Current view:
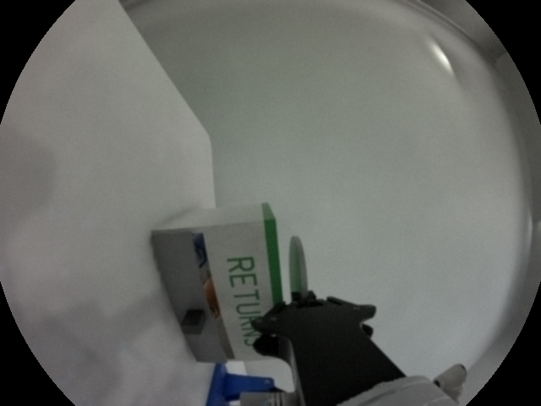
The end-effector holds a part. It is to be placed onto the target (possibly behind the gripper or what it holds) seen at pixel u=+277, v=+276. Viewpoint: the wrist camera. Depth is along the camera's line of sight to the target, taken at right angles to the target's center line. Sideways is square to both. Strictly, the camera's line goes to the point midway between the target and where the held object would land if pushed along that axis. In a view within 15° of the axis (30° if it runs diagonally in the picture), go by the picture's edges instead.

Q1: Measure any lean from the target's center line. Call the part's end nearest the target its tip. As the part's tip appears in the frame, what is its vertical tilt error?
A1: Tip tilted up
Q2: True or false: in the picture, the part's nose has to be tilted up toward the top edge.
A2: False
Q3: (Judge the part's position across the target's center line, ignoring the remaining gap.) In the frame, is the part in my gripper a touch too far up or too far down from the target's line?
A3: down
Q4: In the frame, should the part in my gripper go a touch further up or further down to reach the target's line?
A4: up
